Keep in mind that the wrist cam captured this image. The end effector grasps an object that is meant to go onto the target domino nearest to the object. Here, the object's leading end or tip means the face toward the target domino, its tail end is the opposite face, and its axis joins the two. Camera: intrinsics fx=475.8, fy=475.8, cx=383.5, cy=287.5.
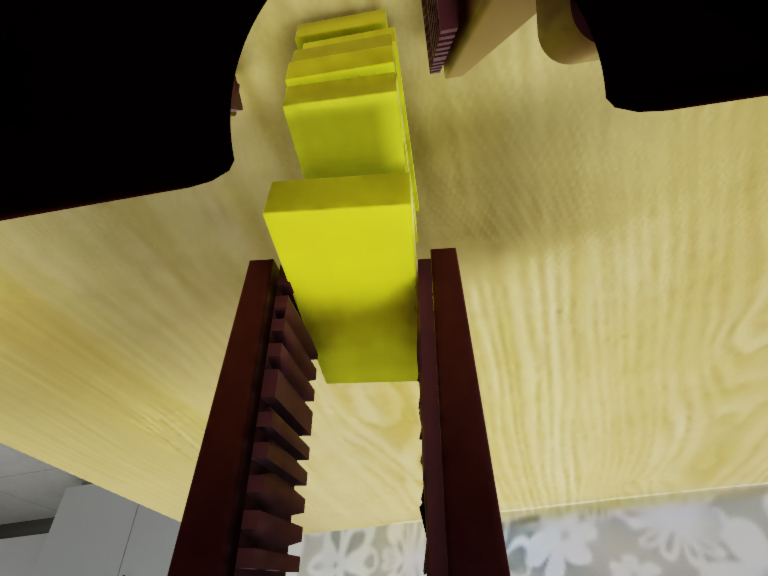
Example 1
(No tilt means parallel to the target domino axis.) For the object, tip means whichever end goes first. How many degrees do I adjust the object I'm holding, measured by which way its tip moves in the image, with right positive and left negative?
-3°
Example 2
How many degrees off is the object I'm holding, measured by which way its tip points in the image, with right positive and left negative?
3°
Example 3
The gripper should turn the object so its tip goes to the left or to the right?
So the tip goes to the left.
